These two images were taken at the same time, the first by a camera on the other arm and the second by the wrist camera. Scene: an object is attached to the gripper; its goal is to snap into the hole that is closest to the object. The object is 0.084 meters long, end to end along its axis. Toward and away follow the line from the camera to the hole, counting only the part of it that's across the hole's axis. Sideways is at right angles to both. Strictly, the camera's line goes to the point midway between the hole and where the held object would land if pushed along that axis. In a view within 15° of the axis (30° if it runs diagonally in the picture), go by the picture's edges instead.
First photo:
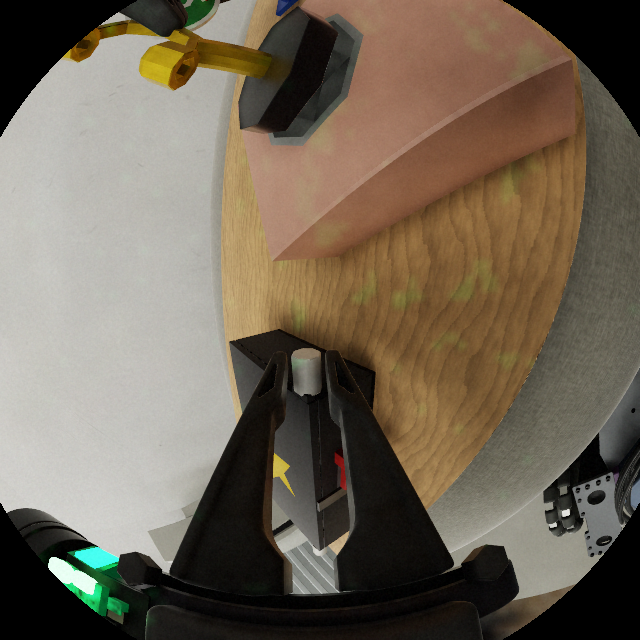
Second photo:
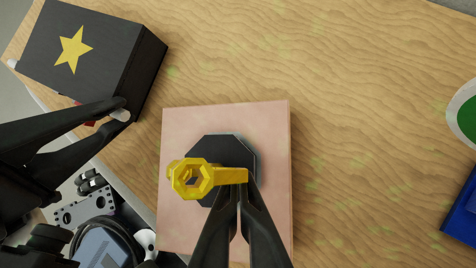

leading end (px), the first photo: (292, 74)
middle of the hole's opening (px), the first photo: (301, 78)
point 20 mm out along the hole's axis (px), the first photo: (247, 62)
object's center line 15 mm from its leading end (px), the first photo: (250, 62)
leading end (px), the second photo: (221, 169)
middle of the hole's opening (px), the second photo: (223, 169)
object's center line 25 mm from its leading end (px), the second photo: (209, 171)
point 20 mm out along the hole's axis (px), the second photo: (211, 171)
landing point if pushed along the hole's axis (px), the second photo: (223, 169)
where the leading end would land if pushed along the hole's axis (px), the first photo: (300, 77)
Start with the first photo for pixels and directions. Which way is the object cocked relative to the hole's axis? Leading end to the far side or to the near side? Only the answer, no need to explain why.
near side
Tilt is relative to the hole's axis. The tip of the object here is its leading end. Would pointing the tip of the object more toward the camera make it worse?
Yes
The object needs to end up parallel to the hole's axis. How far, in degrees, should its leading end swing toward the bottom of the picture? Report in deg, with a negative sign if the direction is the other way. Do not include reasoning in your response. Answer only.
-1
